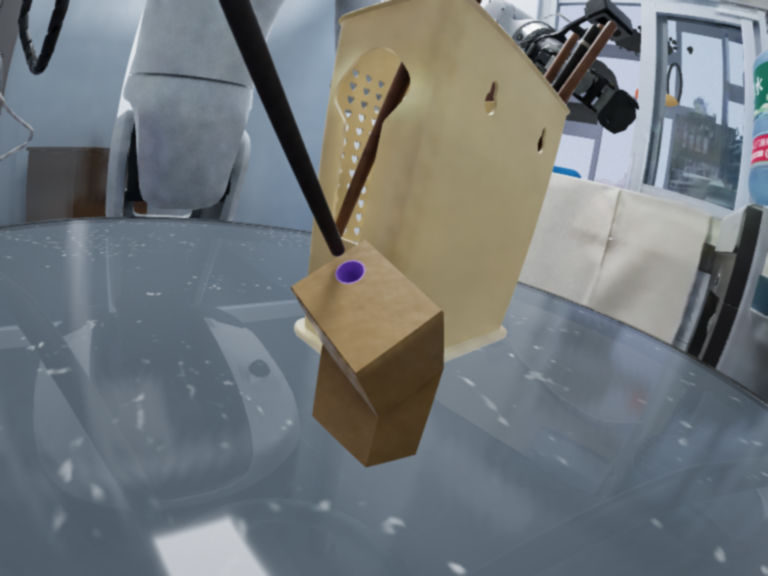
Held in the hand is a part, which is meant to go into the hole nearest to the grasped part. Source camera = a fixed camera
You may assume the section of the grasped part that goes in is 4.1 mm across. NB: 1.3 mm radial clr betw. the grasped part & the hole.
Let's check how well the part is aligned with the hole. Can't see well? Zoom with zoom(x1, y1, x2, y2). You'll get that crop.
zoom(260, 180, 410, 330)
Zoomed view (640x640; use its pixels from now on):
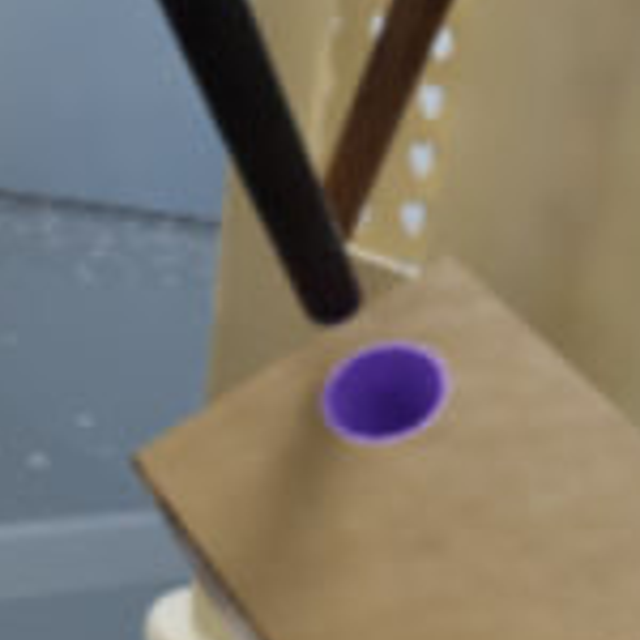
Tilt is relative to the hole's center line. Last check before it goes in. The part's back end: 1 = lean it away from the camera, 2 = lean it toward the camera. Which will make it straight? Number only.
2
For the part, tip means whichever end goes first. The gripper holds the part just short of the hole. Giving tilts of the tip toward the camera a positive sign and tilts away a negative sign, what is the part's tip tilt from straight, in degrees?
+7°
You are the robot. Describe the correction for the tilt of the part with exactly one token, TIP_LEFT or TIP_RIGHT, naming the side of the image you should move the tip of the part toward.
TIP_LEFT
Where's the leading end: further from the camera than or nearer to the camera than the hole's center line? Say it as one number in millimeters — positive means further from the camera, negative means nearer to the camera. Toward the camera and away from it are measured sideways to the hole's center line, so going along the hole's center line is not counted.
4.7
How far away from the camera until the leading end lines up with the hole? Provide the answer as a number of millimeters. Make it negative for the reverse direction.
-4.7
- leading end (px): x=337, y=311
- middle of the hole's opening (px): x=385, y=391
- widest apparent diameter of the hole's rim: 117 px
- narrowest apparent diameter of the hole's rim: 87 px
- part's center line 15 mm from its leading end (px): x=247, y=102
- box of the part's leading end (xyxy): [308, 290, 367, 333]
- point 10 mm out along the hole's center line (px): x=345, y=270
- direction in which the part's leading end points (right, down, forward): [0.24, 0.67, 0.70]
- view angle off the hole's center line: 42°
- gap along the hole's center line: 2.7 mm
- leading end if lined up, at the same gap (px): x=375, y=360
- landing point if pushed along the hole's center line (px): x=348, y=342
